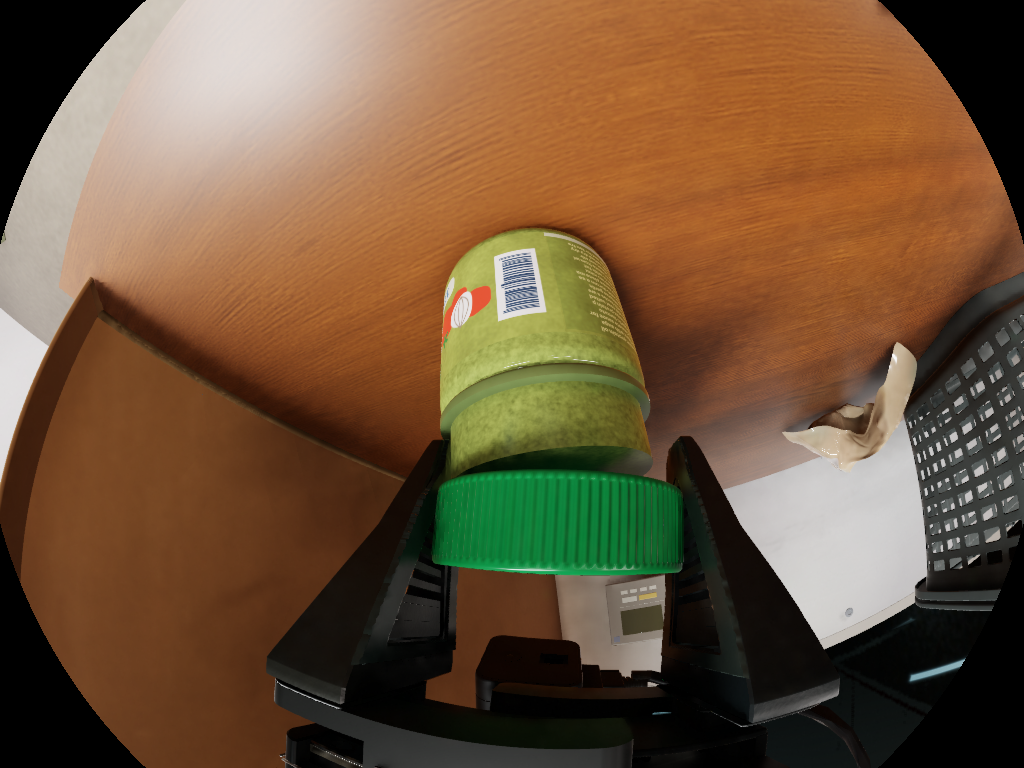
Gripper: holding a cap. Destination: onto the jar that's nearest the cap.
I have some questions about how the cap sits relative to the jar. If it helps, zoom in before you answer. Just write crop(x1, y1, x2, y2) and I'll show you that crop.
crop(400, 270, 780, 650)
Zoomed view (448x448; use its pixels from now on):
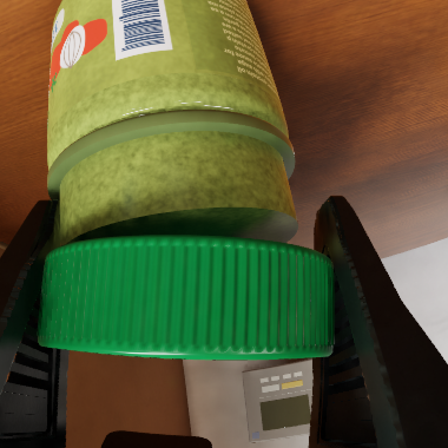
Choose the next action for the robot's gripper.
Swing the cap's tail end 9° right, pivoting on its leading end. Move the cap 1.4 mm left and 4.2 mm away from the camera. Then guide it straight on.
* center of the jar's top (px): (180, 251)
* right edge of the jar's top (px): (297, 233)
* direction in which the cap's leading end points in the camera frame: [0.08, -0.87, 0.49]
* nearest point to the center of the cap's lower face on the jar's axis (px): (183, 278)
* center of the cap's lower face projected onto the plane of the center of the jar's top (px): (185, 246)
